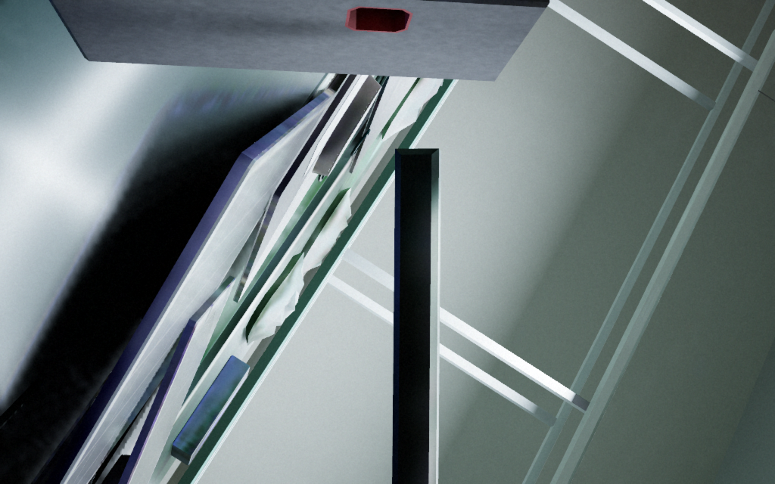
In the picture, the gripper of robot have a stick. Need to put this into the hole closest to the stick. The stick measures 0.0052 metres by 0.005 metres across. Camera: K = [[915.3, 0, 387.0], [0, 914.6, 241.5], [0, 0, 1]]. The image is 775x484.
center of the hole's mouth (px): (378, 20)
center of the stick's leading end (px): (418, 149)
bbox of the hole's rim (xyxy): [348, 7, 409, 31]
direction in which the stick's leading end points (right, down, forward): [0.01, -1.00, 0.00]
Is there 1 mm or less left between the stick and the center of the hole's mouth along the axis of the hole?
no
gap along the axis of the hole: 15 mm
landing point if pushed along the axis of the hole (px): (419, 33)
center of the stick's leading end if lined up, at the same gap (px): (376, 140)
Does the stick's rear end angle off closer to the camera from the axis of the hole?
no
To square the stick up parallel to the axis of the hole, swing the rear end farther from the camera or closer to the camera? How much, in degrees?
9° closer
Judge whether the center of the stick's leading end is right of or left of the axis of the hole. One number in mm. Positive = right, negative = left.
5
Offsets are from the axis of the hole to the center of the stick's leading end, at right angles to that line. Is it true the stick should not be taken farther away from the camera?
Yes
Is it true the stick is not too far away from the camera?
No
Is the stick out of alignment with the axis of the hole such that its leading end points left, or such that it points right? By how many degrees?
0°
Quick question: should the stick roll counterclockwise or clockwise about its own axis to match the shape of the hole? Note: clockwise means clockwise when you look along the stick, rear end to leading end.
clockwise
